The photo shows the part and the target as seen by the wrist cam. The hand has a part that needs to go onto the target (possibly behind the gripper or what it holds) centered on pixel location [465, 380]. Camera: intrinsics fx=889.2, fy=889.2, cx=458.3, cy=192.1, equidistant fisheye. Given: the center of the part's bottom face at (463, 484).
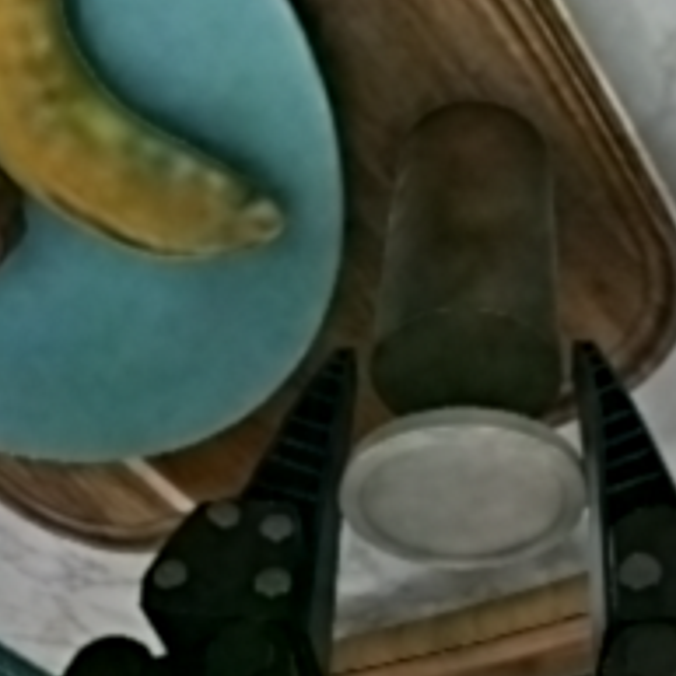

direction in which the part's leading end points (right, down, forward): [0.01, -0.58, 0.82]
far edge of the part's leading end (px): (461, 548)
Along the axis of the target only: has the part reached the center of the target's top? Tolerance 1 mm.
no
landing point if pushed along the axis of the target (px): (468, 364)
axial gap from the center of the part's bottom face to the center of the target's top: 29 mm
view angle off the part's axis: 53.9 degrees
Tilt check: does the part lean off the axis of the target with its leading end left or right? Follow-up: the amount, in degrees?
left, 1.2 degrees
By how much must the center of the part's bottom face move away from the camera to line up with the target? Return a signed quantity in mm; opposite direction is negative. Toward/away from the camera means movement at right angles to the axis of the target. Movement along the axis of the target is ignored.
5
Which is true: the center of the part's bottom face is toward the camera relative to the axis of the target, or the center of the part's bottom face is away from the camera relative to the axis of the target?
toward
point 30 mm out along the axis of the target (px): (460, 503)
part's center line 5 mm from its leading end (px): (463, 507)
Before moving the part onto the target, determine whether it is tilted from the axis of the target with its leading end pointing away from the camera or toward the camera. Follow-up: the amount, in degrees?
toward, 0.3 degrees
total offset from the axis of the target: 5 mm
